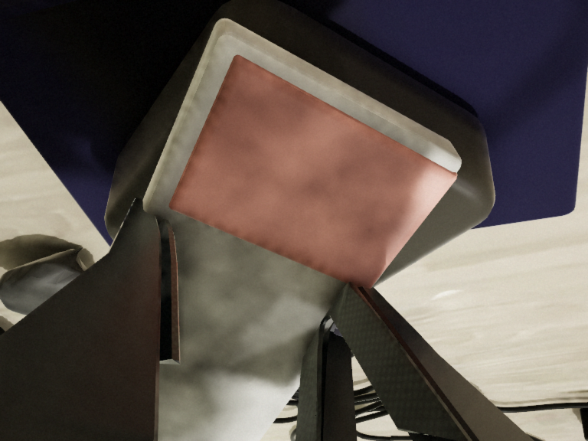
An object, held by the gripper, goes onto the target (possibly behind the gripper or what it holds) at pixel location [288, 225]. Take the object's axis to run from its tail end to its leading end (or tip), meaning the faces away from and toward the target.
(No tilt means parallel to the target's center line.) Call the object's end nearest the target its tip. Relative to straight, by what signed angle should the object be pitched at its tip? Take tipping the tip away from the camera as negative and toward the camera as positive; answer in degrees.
+23°
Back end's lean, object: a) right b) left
a
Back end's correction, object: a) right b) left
b
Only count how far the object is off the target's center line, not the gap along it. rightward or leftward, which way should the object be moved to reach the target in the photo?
rightward
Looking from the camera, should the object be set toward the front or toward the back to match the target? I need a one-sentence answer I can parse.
It should be set toward the back.
